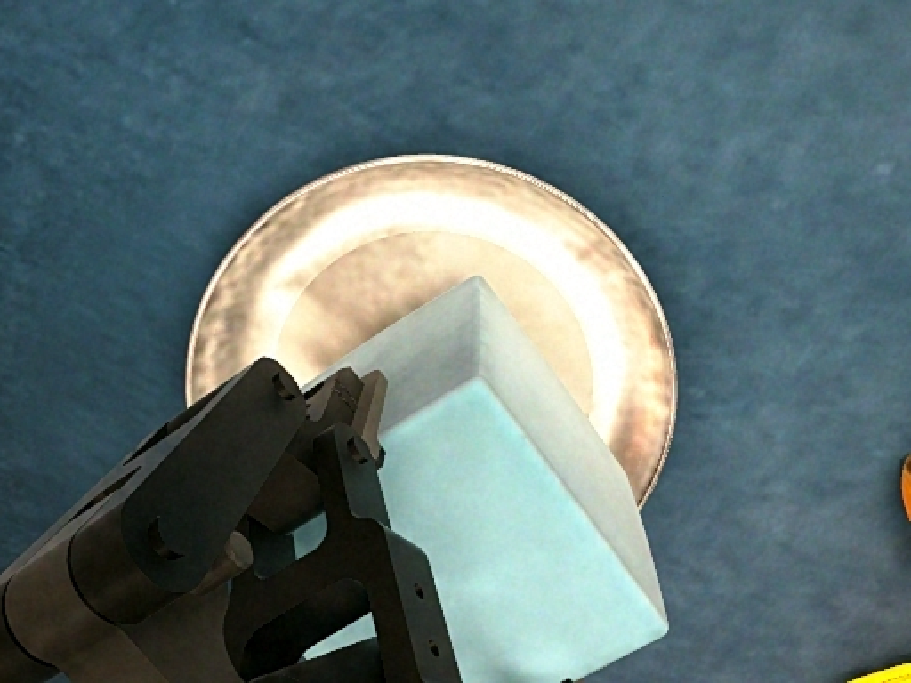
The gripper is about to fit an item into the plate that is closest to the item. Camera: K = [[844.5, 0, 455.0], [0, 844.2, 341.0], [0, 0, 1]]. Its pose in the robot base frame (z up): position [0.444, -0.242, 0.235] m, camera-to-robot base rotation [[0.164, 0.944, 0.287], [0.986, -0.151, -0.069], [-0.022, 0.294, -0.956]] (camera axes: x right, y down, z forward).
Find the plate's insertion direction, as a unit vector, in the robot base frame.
[0.00, 0.00, -1.00]
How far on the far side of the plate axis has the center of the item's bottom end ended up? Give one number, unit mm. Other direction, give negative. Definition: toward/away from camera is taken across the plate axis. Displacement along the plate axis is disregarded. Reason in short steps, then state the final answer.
Leading end at x=448, y=439, plate at x=429, y=405
Gap along the axis ≈ 5.1 mm
Pushed straight in, it lands at x=449, y=431
Its miss has a component of 24.0 px further from the camera
Scale that way ≈ 3.3 px/mm
Offset = 24.0 / 3.3 = 7.3 mm
=> +7.3
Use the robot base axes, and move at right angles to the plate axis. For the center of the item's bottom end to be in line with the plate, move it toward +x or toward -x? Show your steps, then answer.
Move to the right ≈ -6.3 mm, along [0.26, 0.96, 0.00]
Move further from the camera ≈ -7.3 mm, along [0.96, -0.26, 0.00]
x: -6.3 × 0.26 + -7.3 × 0.96 = -8.6 mm
=> -x
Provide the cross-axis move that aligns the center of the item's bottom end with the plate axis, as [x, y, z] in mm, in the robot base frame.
[-8.7, -4.1, 0.0]
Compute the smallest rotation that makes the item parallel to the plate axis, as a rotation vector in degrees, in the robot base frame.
[-2, -3, 0]
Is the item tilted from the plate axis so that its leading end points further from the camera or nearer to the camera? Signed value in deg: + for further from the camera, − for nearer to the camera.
-3
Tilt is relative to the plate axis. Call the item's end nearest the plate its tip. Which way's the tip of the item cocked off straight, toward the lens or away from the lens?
Toward
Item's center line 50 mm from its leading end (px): x=438, y=542
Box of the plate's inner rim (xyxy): [193, 162, 669, 610]
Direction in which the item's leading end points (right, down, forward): [0.04, -0.35, 0.94]
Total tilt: 4 degrees
